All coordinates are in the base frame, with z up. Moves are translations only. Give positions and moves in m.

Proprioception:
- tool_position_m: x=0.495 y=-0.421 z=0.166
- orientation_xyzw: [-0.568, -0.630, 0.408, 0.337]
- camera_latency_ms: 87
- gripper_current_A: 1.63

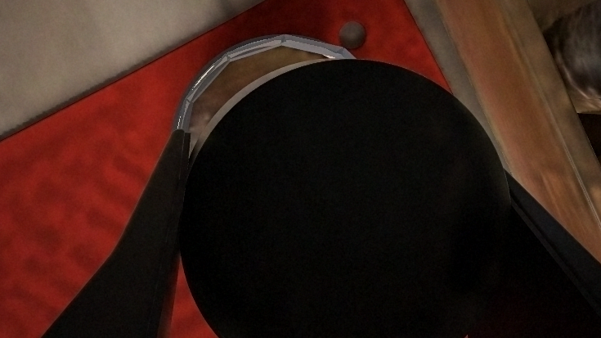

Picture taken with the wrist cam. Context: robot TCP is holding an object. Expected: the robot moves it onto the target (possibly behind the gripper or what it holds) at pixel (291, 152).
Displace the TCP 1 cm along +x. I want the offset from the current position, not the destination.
x=0.010 y=0.000 z=0.000
